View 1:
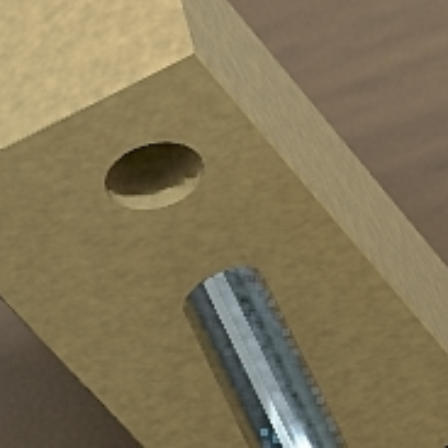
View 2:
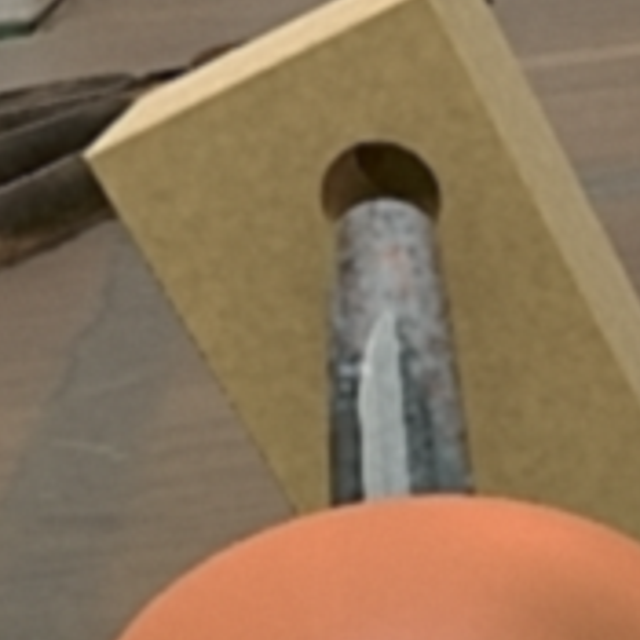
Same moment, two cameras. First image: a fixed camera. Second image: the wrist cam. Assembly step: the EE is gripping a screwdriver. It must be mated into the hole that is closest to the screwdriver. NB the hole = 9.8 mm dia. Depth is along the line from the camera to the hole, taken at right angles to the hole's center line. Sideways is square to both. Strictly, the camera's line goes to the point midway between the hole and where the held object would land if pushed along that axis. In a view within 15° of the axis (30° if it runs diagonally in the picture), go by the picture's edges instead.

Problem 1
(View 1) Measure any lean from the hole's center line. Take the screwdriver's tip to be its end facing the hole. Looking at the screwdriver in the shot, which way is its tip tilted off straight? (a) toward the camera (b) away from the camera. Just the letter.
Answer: a

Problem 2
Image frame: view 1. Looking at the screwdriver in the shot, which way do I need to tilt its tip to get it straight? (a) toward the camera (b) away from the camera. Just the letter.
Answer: b

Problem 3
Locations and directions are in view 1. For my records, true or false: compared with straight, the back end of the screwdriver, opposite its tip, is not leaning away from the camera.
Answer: False

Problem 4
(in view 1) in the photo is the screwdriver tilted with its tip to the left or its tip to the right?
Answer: left

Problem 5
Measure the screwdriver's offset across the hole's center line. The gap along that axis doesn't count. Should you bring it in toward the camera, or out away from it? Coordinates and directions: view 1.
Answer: Out away from it

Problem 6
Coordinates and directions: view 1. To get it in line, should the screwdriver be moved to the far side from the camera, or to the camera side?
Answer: To the far side from the camera, 1.7 mm.

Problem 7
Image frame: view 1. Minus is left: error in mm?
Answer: 3.5 mm

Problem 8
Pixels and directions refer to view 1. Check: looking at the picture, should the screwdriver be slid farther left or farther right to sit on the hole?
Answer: Farther left

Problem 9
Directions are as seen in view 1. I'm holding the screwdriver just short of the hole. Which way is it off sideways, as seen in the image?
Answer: Right.
